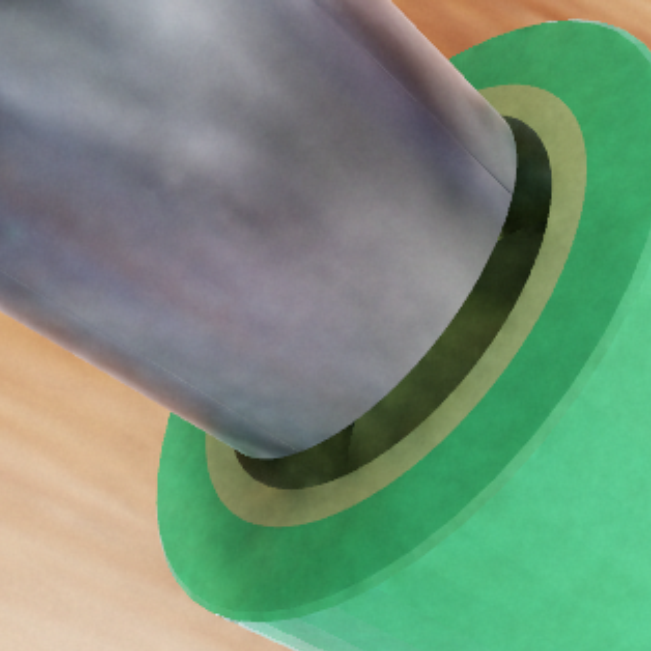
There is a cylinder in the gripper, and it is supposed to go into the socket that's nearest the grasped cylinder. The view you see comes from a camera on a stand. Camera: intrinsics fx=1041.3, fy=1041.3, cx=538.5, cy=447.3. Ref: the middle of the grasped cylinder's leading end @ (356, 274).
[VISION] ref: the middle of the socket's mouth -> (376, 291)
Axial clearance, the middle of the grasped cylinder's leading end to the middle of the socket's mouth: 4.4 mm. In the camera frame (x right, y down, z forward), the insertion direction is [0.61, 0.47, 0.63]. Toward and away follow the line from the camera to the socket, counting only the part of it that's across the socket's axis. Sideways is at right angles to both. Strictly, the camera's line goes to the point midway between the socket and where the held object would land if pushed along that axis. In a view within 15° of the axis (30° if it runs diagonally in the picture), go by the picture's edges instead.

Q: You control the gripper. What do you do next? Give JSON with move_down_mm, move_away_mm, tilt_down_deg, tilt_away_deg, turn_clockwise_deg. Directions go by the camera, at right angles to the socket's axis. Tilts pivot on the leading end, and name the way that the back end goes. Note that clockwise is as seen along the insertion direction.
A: {"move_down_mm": 0.1, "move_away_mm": 2.7, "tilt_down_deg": 0, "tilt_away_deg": -2, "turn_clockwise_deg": 0}
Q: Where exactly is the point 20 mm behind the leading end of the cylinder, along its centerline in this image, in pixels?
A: (191, 144)
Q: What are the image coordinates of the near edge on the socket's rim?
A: (472, 368)
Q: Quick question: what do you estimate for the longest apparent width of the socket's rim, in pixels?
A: 446
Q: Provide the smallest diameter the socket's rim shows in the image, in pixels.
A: 211
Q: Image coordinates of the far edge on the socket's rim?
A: (307, 236)
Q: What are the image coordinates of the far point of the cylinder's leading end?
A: (296, 226)
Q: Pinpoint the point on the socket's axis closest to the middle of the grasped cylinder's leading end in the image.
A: (346, 267)
